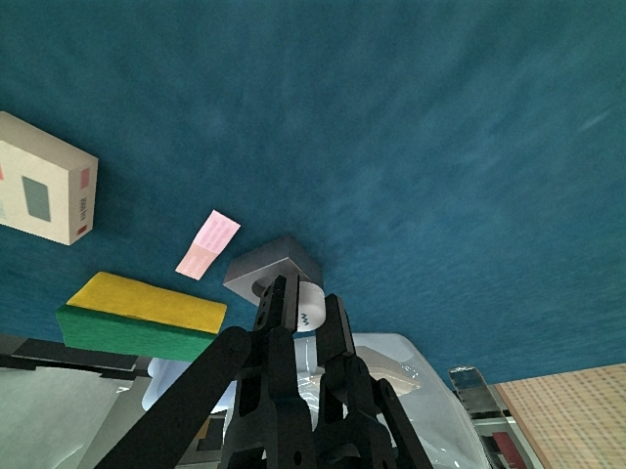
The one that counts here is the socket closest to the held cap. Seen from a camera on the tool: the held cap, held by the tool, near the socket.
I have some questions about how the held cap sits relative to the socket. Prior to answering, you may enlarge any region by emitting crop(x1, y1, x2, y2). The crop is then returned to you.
crop(220, 180, 400, 360)
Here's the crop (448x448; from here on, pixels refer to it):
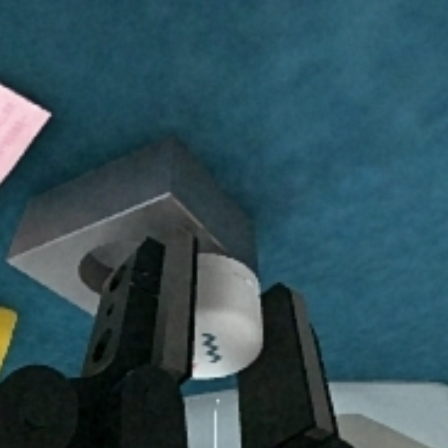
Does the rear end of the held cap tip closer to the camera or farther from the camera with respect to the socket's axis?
closer
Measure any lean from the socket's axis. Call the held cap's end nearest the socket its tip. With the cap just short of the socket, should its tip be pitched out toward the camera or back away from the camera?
Out toward the camera
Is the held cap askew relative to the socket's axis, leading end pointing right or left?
right
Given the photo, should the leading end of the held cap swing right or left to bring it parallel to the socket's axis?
left
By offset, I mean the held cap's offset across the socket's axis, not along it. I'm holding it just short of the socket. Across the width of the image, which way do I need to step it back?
To the left.
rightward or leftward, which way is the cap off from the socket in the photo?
rightward
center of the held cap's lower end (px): (203, 291)
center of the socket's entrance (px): (137, 274)
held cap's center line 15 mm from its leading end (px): (201, 342)
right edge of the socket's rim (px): (194, 276)
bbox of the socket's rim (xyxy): [78, 240, 194, 303]
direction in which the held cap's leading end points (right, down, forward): [-0.01, -0.56, 0.83]
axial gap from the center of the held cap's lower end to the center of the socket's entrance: 5.6 mm
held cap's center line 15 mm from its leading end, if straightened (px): (203, 346)
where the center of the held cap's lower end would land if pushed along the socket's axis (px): (203, 273)
